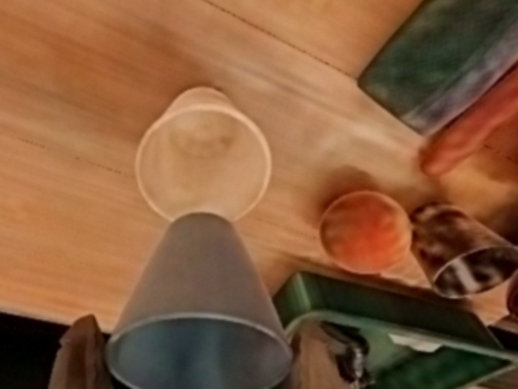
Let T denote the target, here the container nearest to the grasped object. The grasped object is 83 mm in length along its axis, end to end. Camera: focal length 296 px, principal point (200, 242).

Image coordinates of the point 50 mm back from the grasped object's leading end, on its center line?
(199, 306)

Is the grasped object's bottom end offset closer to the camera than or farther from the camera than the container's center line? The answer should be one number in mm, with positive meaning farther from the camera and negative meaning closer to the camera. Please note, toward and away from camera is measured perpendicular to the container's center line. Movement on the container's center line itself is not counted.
28.1

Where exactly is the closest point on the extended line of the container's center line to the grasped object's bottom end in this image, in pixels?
(203, 204)

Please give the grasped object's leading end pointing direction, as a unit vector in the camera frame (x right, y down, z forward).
[0.02, -0.68, 0.74]

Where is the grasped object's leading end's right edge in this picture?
(239, 241)

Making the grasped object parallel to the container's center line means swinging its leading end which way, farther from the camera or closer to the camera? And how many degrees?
0°

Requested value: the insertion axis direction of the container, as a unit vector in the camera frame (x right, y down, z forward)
[0.00, -0.67, 0.74]

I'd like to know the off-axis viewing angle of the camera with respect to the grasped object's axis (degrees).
42°

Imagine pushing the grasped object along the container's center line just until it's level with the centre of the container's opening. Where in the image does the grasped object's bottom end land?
(201, 211)

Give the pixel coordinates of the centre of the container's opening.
(203, 176)
